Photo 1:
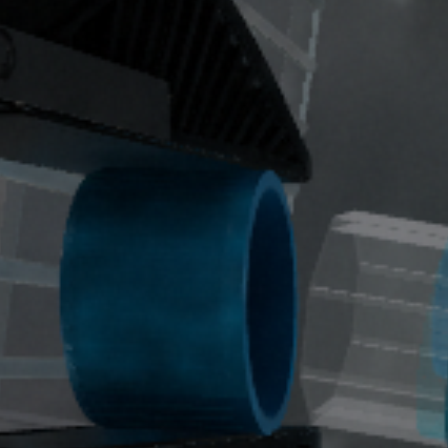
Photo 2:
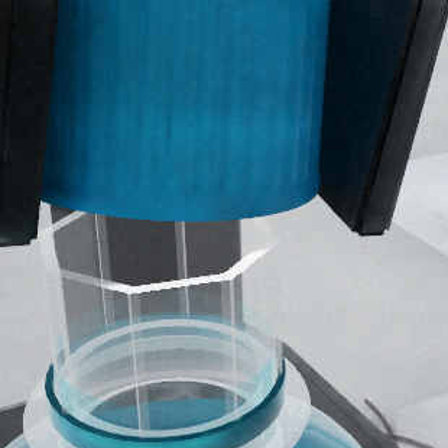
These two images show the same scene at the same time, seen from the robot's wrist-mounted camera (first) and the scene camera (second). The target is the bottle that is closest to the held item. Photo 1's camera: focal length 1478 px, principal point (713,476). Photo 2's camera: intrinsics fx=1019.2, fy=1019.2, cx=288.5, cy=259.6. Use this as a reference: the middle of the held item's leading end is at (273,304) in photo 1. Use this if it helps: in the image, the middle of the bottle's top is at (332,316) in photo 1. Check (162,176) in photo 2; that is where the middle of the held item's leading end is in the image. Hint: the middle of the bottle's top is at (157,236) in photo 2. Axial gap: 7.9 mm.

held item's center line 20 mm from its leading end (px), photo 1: (100,299)
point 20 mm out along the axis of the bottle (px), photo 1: (163,288)
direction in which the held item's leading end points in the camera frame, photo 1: [1.00, 0.02, 0.10]
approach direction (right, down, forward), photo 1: [0.99, 0.16, 0.03]
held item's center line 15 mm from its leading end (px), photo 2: (169,23)
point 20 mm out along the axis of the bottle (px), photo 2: (145,49)
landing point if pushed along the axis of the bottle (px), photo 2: (166,247)
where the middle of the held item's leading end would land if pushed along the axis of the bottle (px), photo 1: (338,315)

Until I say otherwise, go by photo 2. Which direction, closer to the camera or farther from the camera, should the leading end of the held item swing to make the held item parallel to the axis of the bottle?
farther

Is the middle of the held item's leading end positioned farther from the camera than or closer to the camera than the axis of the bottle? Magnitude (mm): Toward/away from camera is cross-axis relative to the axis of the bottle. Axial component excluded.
closer, 3.0 mm

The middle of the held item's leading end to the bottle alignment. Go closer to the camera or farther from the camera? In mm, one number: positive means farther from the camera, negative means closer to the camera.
3.0

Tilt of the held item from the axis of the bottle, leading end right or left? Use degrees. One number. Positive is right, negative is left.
-6

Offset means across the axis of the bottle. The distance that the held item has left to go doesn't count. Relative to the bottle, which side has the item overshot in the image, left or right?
Right

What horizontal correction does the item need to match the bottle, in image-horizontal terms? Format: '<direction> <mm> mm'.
left 0.9 mm
